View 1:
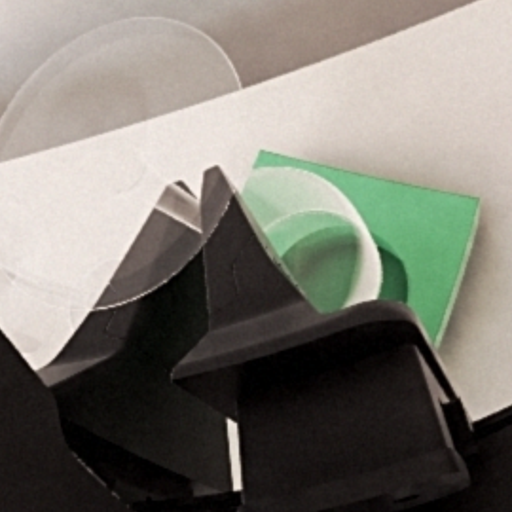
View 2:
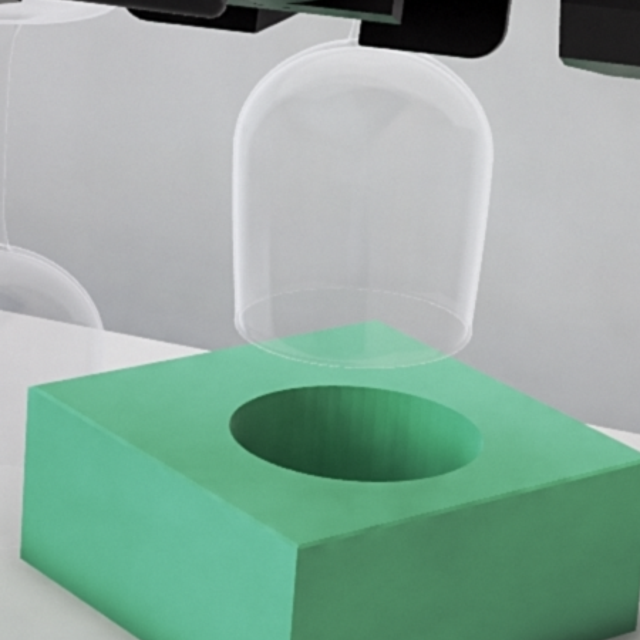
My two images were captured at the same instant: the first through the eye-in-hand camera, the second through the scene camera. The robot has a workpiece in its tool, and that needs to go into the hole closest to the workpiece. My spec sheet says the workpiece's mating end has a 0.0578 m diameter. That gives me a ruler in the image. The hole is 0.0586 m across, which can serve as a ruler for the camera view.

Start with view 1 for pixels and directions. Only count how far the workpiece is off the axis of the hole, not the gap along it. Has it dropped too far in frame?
No

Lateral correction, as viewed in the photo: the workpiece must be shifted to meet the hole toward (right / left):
Right
